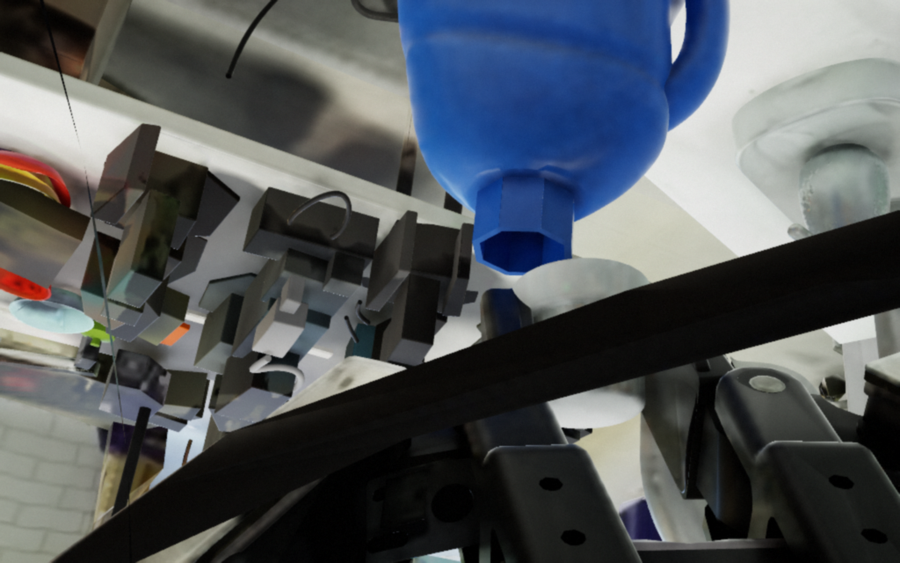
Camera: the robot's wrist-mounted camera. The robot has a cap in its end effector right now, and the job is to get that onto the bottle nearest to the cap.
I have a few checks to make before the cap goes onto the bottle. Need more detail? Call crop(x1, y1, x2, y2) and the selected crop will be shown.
crop(340, 110, 730, 500)
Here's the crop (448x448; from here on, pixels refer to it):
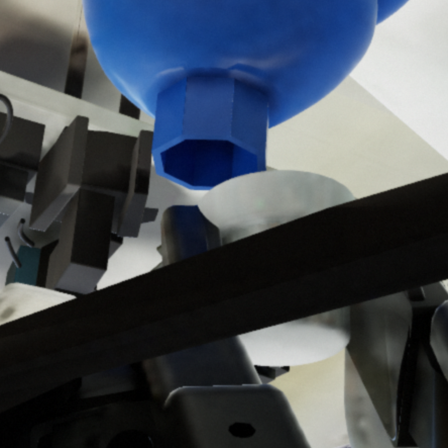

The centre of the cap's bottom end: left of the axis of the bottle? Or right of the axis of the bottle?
Right
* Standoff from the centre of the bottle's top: 8.7 mm
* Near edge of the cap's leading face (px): (280,167)

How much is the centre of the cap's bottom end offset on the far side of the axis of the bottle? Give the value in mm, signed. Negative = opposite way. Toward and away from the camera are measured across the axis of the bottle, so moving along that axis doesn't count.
-3.1
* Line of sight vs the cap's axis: 63°
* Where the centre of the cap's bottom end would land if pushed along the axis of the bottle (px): (277,158)

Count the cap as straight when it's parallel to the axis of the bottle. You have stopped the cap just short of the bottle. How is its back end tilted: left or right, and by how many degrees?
Right, 6°

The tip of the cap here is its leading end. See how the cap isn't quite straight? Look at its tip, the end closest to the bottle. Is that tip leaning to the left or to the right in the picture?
Left
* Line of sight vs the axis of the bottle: 61°
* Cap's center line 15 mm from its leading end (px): (282,293)
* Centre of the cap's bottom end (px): (275,206)
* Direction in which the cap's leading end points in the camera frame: [-0.01, -0.88, 0.47]
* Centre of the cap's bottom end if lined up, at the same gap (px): (205,211)
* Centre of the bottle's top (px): (209,164)
